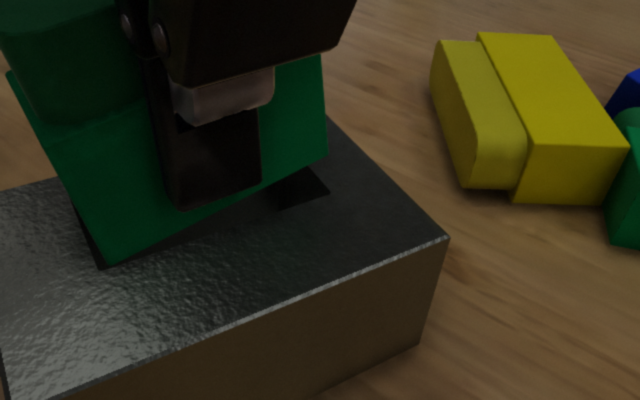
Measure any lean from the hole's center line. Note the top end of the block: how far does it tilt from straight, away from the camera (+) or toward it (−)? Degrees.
-4°

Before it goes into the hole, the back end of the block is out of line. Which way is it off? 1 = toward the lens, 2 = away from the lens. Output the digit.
1

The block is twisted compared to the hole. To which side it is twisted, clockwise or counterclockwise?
Counterclockwise

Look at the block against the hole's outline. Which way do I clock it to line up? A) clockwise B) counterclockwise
A

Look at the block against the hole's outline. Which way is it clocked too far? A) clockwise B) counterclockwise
B

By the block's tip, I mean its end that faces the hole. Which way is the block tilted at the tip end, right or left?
Right

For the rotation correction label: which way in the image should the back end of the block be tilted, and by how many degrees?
Right, 9°

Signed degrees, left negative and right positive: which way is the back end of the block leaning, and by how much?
-9°
